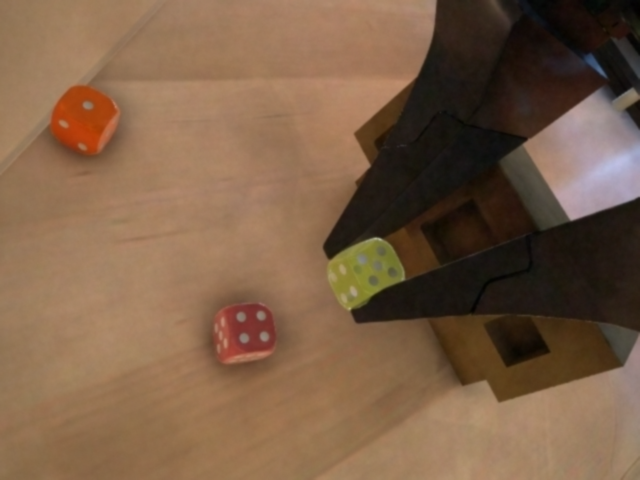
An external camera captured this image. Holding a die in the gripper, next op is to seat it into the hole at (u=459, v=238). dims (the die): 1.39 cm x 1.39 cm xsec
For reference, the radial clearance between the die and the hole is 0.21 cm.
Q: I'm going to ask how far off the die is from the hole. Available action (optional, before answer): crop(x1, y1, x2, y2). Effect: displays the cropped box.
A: crop(300, 110, 540, 350)
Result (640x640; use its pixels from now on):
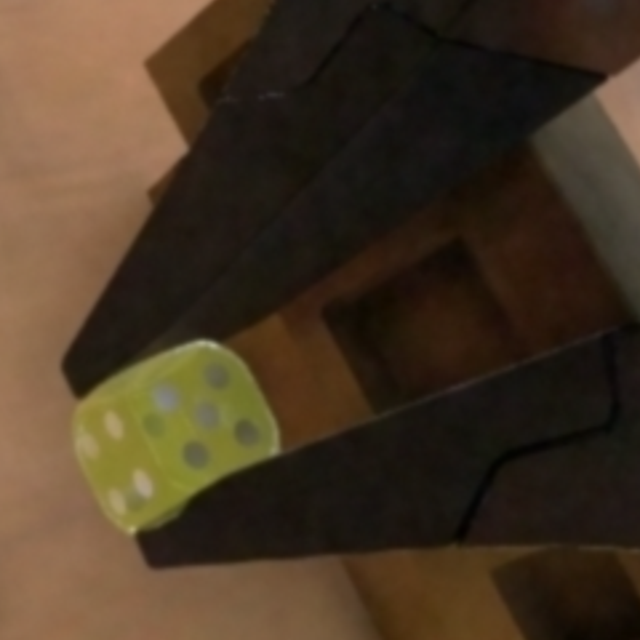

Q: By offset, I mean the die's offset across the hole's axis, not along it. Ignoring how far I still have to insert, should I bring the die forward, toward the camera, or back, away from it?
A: I should bring it forward.

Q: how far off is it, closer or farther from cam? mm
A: farther, 13 mm

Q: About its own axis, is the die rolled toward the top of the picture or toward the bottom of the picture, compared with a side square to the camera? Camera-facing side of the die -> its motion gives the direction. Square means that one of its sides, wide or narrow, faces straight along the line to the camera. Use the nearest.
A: Up

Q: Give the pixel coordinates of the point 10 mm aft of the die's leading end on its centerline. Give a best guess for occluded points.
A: (148, 450)

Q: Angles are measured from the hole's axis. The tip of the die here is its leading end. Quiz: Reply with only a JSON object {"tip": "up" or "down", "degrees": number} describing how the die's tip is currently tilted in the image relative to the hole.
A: {"tip": "up", "degrees": 4}

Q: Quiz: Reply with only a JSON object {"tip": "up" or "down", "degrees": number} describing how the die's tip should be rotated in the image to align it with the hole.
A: {"tip": "down", "degrees": 4}

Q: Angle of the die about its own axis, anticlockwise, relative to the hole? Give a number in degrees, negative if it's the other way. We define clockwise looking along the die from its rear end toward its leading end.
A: 0

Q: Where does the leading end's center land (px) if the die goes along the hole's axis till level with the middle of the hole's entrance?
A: (324, 386)

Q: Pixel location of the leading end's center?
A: (229, 416)

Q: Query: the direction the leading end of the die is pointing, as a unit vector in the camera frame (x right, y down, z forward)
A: [0.83, -0.29, 0.47]

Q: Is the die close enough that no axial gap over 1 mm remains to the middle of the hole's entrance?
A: No

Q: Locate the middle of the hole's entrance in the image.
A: (425, 343)

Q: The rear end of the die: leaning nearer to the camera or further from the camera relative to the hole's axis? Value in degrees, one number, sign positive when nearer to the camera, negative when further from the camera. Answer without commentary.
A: -21

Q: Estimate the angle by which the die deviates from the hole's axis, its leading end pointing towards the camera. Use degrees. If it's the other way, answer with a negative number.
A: +21

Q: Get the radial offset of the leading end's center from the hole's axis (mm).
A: 13 mm
